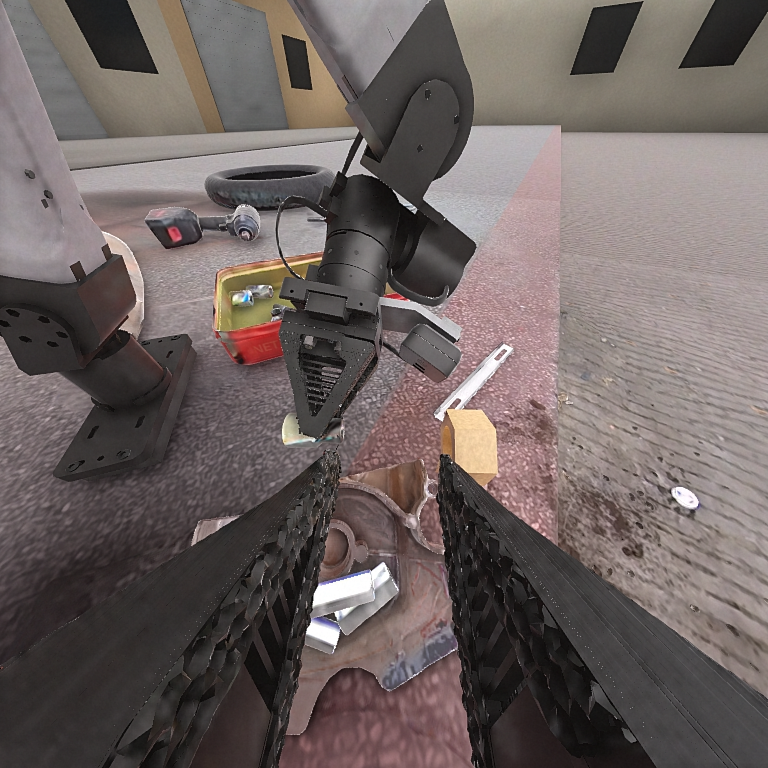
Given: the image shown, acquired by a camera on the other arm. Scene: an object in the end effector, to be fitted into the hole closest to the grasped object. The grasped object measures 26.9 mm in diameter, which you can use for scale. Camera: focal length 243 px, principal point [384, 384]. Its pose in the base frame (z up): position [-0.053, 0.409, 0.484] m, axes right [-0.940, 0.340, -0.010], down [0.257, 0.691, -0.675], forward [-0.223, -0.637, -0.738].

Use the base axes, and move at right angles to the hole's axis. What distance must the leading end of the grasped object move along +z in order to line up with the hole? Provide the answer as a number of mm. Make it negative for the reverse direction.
-6.2

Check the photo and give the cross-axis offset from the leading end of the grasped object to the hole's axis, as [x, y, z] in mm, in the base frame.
[2.8, 7.0, -6.2]

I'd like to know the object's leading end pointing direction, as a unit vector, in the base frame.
[-0.93, 0.37, 0.01]

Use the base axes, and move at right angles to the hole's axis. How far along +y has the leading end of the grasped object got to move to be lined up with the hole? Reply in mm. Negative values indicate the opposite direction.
7.0

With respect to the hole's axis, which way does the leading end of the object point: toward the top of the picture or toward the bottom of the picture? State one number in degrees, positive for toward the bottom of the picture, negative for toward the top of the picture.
-1
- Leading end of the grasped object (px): [342, 430]
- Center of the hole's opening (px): [446, 446]
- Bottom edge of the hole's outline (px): [447, 467]
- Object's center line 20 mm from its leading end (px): [317, 430]
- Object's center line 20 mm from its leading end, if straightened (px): [317, 429]
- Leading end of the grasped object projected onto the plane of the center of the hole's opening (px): [447, 433]
